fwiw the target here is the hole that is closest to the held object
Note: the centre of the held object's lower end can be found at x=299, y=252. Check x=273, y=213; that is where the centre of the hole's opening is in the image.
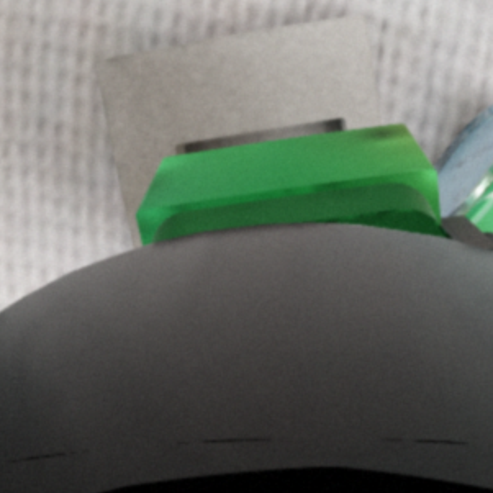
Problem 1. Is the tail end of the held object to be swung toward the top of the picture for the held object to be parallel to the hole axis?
yes

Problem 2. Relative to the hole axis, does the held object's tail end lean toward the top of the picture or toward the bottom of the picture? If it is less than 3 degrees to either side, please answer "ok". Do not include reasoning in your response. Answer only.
down

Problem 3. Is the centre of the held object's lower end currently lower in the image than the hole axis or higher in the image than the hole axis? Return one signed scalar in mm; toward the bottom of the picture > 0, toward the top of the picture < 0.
-10.6

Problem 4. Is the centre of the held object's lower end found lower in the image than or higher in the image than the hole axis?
higher
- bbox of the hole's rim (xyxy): [174, 117, 367, 304]
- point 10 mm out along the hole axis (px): x=273, y=219
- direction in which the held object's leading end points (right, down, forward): [0.04, -0.44, 0.90]

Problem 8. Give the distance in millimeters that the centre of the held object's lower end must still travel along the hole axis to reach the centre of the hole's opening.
Unclear from nearly end-on: about 68 to 98 mm. A look from the side would help.
